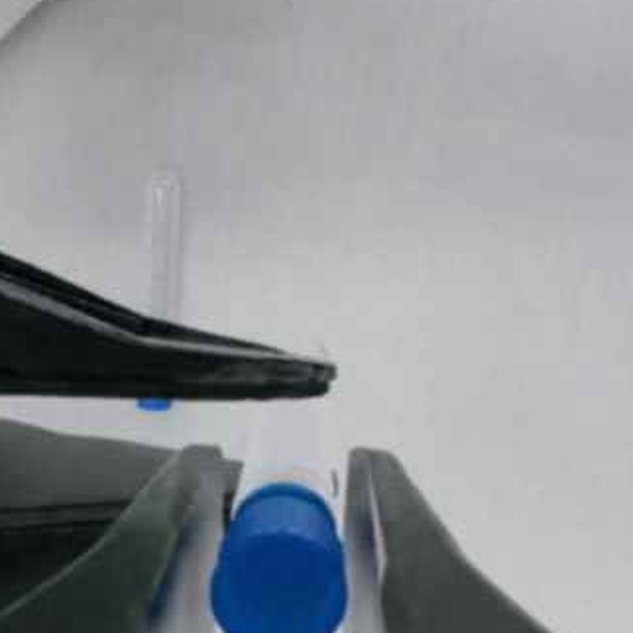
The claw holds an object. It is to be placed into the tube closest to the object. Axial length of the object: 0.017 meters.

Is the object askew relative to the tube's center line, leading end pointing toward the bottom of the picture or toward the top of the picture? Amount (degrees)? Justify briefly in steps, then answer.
Leading end at [284, 526]
10 mm back along its center line: [280, 566]
If it were straight, that would be at [282, 553]
The difference has a component of 13.0 px toward the bottom of the picture
At about 9.91 px/mm, that's 13.0 / 9.91 = 1.3 mm
Its back end leans asin(1.3 / 10) = 7° that way, so its leading end points toward the top of the picture
So: up, 7 degrees
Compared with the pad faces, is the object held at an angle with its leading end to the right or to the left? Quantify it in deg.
right, 1 degree
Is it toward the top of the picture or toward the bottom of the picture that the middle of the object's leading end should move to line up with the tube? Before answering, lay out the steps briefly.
Leading end at [284, 526], tube at [283, 517]
Gap along the axis ≈ 13.4 mm
Pushed straight in, it lands at [286, 495]
Its miss has a component of 21.6 px toward the top of the picture
Scale that way ≈ 8.45 px/mm
Offset = 21.6 / 8.45 = 2.6 mm
So: down
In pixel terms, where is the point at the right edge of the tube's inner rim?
[333, 517]
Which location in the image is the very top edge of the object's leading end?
[284, 477]
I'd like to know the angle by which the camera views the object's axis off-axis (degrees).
23 degrees
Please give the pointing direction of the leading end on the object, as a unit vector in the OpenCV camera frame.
[0.03, -0.27, 0.96]
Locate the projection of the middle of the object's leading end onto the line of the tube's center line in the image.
[281, 549]
